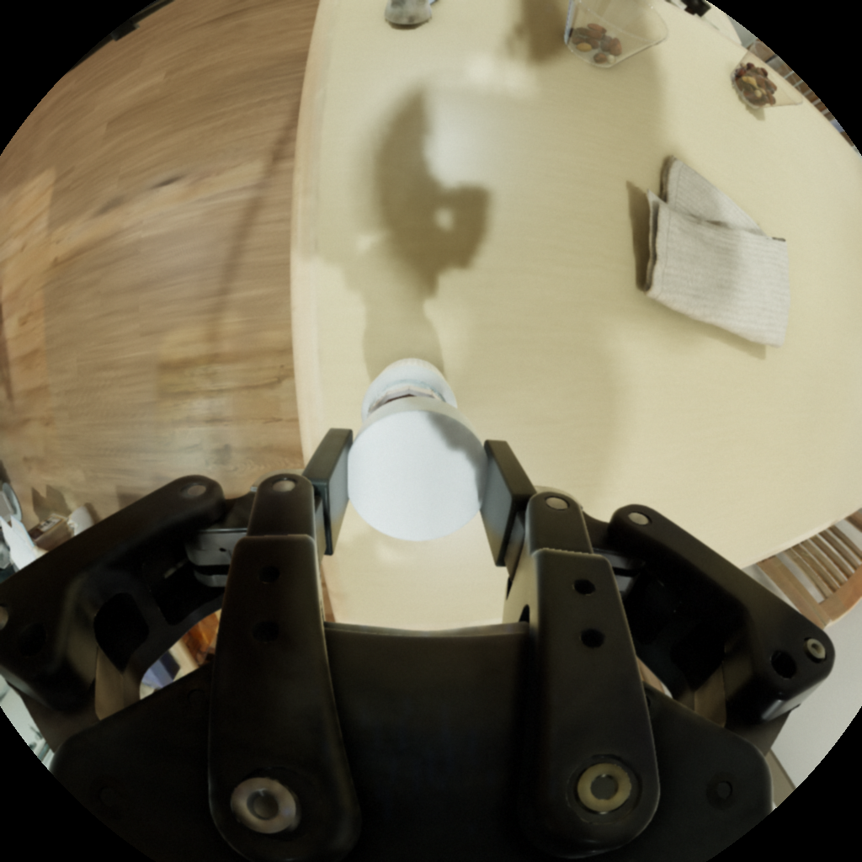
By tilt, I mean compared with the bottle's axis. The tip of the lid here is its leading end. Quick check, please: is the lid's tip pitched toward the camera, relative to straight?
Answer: Yes
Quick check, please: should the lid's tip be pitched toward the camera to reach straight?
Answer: No
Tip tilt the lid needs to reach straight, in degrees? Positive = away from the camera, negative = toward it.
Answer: +3°
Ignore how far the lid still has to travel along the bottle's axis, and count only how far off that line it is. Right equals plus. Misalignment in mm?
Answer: 3.2 mm
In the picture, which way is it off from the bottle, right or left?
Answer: right
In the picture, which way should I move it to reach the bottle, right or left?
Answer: left
